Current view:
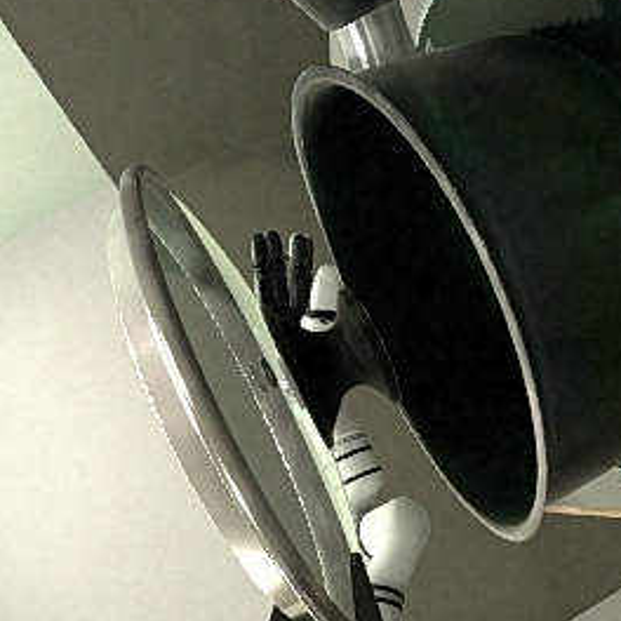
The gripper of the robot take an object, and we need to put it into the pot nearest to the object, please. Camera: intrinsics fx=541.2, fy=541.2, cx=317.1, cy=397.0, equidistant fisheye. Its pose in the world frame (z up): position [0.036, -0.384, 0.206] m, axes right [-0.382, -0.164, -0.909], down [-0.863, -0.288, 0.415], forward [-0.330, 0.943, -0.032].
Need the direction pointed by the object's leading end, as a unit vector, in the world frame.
[0.04, -0.04, -1.00]
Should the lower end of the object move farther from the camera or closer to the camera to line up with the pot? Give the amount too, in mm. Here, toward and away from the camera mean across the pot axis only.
Can't tell exactly from this view: probably between 16 mm closer and 0 mm. A closer look or another angle would help.
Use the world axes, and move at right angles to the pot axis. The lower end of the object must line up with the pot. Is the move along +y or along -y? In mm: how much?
Unclear from this view: somewhere between 4 mm -y and 7 mm +y. I'd look again from closer, or from another side.
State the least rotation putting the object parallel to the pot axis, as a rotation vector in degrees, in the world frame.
[3, 2, 0]
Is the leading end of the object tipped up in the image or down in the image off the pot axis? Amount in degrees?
1.4° up
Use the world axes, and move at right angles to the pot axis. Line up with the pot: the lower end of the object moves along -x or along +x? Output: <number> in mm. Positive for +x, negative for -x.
6
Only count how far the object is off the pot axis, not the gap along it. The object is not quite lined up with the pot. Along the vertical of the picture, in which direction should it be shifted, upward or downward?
Upward
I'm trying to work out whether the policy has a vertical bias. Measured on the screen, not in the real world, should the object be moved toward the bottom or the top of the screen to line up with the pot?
Top
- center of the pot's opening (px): (401, 314)
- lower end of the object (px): (378, 341)
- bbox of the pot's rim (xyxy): [305, 85, 536, 528]
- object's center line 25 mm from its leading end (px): (319, 370)
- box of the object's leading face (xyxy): [355, 292, 403, 389]
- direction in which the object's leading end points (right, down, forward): [0.90, -0.43, -0.02]
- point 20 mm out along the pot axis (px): (354, 335)
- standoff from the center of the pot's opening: 12 mm
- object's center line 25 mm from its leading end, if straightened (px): (318, 368)
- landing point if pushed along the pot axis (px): (406, 329)
